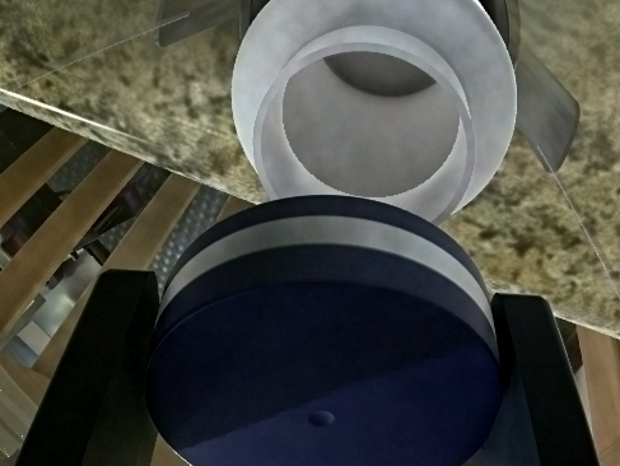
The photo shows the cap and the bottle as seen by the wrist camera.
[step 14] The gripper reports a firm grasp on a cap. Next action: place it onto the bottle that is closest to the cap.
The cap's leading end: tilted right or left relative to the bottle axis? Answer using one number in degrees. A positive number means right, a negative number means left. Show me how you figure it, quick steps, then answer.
Leading end at [325, 332]
10 mm back along its center line: [322, 395]
If it were straight, that would be at [311, 389]
The difference has a component of 11.9 px right
At about 9.12 px/mm, that's 11.9 / 9.12 = 1.3 mm
Its back end leans asin(1.3 / 10) = 7° that way, so its leading end points left
So: -7
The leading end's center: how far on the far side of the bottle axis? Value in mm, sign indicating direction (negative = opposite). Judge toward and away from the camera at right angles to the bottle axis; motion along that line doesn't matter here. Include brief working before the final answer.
Leading end at [325, 332], bottle at [362, 153]
Gap along the axis ≈ 21.5 mm
Pushed straight on, it lands at [345, 242]
Its miss has a component of 90.6 px away from the camera
Scale that way ≈ 6.11 px/mm
Offset = 90.6 / 6.11 = 14.8 mm
So: 14.8
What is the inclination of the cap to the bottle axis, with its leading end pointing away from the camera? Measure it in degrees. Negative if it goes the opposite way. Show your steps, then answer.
Leading end at [325, 332]
10 mm back along its center line: [322, 395]
If it were straight, that would be at [311, 389]
The difference has a component of 4.2 px away from the camera
At about 6.27 px/mm, that's 4.2 / 6.27 = 0.7 mm
Its back end leans asin(0.7 / 10) = 4° that way, so its leading end points towards the camera
So: -4
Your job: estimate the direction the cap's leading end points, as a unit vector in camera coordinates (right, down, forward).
[0.09, -0.50, 0.86]
